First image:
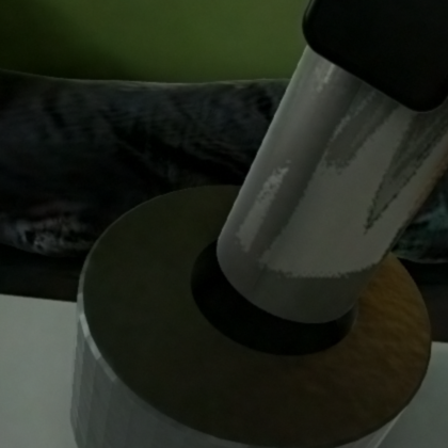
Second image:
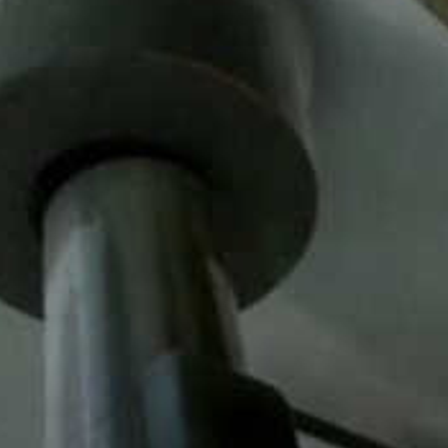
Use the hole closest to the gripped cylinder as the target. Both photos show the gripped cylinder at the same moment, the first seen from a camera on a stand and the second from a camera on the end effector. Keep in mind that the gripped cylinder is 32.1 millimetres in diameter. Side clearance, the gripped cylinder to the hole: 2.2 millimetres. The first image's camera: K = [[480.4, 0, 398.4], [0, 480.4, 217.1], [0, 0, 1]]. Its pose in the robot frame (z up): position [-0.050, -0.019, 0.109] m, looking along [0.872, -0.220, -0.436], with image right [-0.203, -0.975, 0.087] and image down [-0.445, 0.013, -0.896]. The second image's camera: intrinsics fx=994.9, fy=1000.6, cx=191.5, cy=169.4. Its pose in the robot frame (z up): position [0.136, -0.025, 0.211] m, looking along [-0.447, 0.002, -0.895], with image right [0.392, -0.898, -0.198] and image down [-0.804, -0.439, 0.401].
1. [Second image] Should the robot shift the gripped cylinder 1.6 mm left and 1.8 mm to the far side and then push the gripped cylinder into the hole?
No. Tilt the gripped cylinder's tail end 7° left, pivoting on its leading end. Then make that move, and slide it straight in.
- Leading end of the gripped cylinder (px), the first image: (290, 267)
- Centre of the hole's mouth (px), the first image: (280, 285)
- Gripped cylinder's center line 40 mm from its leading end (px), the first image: (378, 112)
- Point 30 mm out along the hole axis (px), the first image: (324, 174)
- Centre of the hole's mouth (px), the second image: (123, 213)
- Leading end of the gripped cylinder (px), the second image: (131, 221)
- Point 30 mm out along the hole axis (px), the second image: (113, 337)
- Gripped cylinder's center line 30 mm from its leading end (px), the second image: (145, 350)
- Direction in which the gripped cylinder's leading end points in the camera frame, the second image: [-0.12, -0.66, 0.74]
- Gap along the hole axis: 3.9 mm
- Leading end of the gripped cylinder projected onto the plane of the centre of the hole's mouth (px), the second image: (132, 207)
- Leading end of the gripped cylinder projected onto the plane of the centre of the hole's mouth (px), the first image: (285, 279)
